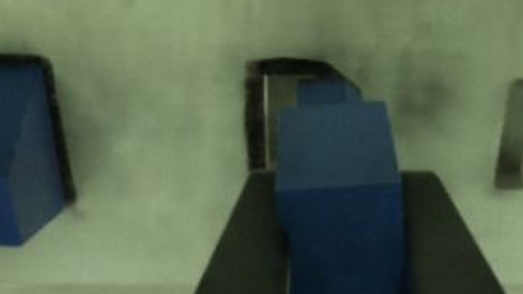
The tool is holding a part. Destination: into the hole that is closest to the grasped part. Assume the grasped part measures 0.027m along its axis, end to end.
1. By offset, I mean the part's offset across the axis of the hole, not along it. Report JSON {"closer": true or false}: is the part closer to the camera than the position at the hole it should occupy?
{"closer": true}

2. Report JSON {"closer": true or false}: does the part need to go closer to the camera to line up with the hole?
{"closer": false}

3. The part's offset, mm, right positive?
3.9 mm
